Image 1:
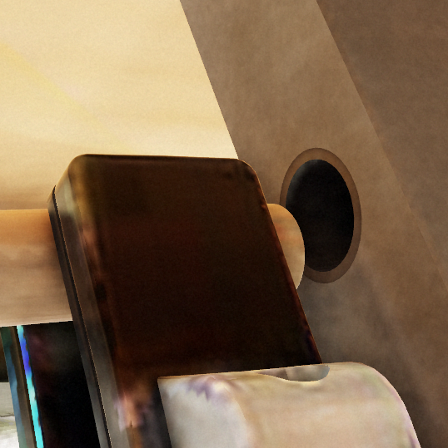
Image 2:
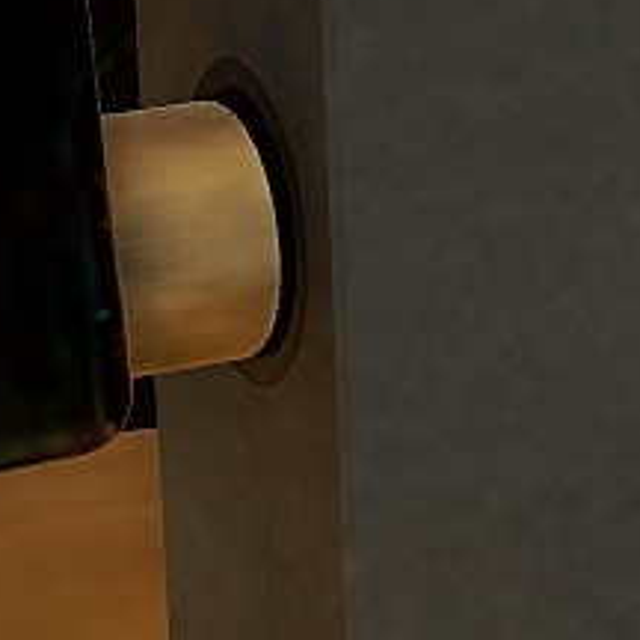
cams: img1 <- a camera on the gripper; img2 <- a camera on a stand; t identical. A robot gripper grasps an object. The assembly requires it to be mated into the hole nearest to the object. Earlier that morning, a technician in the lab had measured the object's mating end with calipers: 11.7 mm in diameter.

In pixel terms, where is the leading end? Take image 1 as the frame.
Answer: (278, 252)

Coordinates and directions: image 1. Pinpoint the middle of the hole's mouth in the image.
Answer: (318, 215)

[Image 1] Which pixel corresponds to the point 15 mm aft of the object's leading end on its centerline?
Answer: (166, 258)

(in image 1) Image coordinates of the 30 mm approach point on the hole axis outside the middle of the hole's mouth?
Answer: (78, 232)

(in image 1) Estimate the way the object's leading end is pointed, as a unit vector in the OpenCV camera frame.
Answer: [0.85, 0.02, 0.53]

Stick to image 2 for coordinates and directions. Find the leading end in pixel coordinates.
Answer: (239, 227)

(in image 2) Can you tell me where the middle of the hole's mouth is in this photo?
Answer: (243, 222)

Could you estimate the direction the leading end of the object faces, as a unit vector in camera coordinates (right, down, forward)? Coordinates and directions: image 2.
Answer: [0.92, -0.14, 0.36]

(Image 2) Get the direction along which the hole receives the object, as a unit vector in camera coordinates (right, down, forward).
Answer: [0.92, -0.12, 0.38]

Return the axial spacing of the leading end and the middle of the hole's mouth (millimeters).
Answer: 3

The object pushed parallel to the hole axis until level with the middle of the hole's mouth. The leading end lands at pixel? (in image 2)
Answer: (292, 220)

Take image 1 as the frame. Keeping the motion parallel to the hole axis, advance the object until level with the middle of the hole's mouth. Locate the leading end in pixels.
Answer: (296, 251)

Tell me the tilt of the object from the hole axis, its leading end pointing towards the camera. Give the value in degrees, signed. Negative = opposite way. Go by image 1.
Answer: 0

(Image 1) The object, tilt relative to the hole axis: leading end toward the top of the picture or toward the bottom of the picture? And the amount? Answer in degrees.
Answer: 2° down

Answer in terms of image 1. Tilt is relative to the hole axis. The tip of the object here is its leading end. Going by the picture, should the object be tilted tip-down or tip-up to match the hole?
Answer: tip-up

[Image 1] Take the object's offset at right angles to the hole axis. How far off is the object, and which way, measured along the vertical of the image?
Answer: 4 mm toward the bottom

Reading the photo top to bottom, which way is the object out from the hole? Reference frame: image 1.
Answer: Toward the bottom

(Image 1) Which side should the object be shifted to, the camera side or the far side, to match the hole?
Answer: The camera side, 5 mm.

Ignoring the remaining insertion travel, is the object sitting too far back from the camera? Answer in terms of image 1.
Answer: Yes.
